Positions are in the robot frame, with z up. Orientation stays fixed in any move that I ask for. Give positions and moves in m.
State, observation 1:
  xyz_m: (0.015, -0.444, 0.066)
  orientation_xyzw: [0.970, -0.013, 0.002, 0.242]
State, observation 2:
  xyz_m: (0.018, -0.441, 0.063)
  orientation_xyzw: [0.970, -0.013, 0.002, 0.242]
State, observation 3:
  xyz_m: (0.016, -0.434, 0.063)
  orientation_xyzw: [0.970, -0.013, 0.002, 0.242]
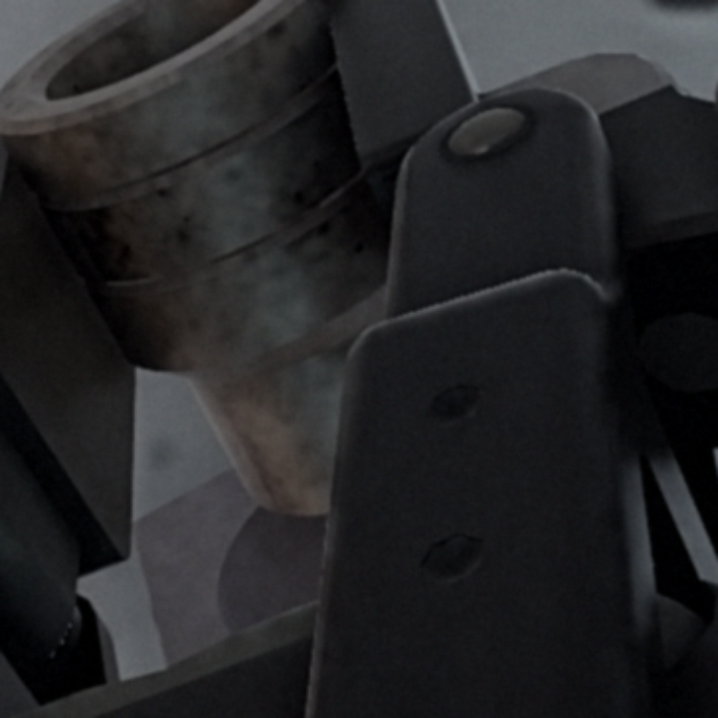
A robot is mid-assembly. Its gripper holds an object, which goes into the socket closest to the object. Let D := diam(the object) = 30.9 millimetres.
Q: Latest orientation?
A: [0.970, -0.013, 0.002, 0.242]
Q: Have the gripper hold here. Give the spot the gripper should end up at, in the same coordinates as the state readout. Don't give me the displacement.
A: (0.016, -0.434, 0.063)
